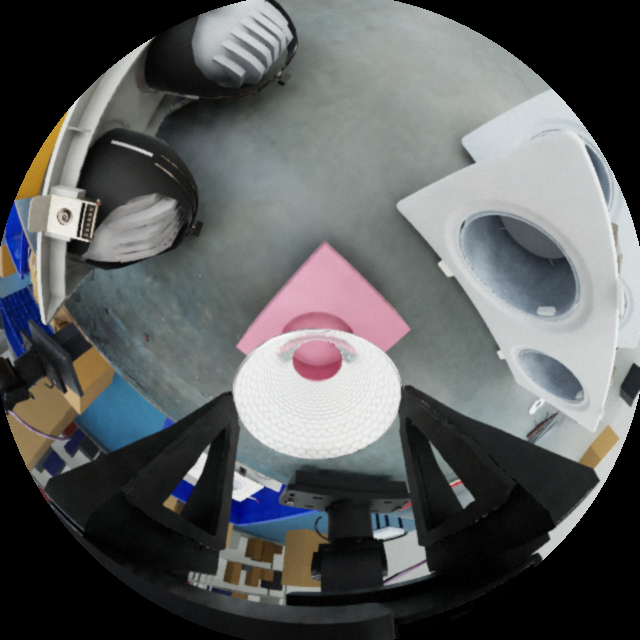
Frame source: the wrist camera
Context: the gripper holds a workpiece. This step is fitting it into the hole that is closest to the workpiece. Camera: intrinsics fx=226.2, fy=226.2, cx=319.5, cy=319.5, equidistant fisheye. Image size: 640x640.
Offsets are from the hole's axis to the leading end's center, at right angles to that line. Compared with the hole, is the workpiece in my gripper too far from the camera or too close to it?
It's too close to the camera.
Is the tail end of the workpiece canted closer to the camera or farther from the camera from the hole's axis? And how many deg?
3.6° closer
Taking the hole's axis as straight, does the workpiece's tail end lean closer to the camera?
yes
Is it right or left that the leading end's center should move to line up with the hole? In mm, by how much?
0.5 mm left
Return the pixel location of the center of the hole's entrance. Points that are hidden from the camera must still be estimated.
[317, 348]
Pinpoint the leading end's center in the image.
[317, 361]
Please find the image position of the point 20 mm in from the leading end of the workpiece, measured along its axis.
[317, 381]
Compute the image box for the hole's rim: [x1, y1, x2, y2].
[278, 311, 356, 379]
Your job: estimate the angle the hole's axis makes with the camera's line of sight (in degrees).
30.7
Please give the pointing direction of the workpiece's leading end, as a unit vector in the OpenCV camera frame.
[-0.01, -0.34, 0.94]
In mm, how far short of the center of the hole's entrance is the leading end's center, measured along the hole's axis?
25.3 mm
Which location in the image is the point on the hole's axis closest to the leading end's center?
[315, 370]
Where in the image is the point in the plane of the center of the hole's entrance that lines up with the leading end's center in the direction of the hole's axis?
[318, 340]
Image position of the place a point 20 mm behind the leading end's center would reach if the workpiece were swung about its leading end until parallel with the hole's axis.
[316, 383]
